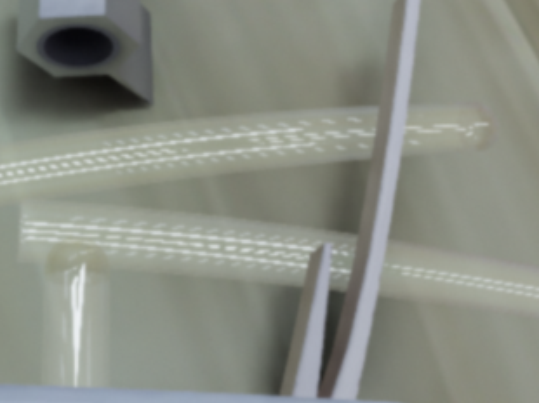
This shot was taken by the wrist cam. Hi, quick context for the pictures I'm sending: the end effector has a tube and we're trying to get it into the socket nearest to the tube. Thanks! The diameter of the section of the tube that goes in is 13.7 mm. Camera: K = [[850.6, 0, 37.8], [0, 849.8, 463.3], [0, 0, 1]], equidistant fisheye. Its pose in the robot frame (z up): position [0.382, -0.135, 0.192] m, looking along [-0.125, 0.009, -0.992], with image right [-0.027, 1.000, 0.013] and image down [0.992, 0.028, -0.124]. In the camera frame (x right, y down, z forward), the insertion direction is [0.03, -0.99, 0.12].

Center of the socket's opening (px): (78, 47)
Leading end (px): (77, 238)
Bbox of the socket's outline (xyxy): [43, 27, 113, 66]
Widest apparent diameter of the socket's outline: 70 px
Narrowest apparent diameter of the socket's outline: 39 px
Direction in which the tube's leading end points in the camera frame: [0.02, -1.00, 0.05]
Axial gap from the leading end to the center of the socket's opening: 48.3 mm
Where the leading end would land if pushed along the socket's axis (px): (79, 52)
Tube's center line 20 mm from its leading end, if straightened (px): (76, 327)
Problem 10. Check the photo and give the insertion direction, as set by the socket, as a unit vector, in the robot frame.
[-1.00, 0.00, 0.00]
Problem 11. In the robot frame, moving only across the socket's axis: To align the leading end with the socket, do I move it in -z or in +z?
+z
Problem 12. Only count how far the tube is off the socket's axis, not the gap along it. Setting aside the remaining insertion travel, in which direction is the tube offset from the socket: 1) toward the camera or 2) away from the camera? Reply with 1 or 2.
2
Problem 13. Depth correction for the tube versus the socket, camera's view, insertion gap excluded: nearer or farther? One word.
nearer
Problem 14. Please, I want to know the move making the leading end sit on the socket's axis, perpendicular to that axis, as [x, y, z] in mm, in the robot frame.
[0.0, -0.4, 2.2]
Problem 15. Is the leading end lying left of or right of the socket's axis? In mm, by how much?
Right, 0.3 mm
